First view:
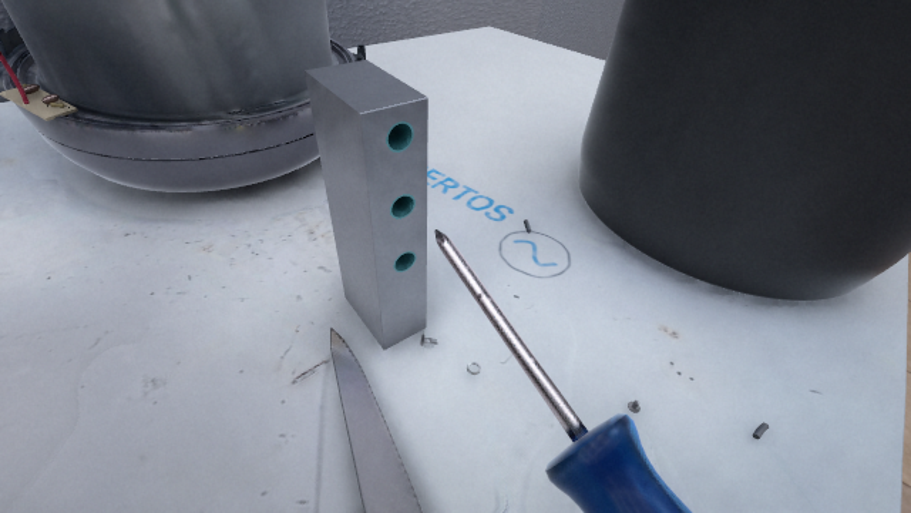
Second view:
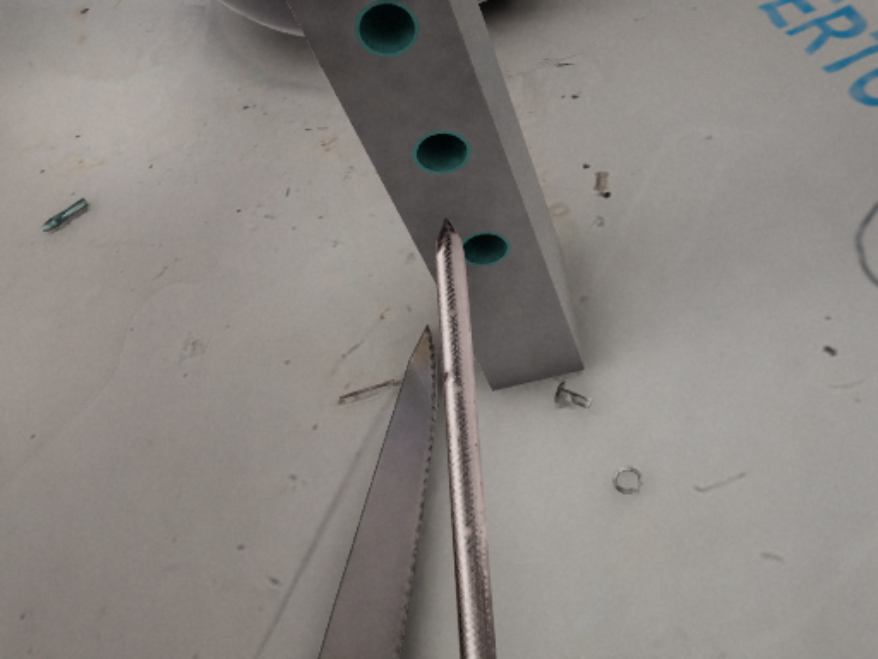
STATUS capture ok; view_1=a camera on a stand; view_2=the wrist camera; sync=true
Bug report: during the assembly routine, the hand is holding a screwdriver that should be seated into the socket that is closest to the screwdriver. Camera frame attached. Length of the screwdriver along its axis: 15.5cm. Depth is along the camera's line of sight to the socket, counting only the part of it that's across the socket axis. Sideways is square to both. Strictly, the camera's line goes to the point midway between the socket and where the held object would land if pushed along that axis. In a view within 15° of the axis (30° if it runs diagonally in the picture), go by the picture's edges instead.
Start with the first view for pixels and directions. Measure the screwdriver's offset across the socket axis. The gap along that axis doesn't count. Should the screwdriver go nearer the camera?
No

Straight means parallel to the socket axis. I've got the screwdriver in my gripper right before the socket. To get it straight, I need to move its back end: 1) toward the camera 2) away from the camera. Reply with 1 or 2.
1

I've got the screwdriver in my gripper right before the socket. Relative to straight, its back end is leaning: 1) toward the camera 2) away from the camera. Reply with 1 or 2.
2

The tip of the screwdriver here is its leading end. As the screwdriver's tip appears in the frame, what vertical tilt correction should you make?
Tip tilted down

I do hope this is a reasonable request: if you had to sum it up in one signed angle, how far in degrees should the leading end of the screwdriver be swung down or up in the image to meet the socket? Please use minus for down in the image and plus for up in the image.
-10.6°

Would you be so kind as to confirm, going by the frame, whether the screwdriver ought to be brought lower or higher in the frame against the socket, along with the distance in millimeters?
Lower, 2 mm
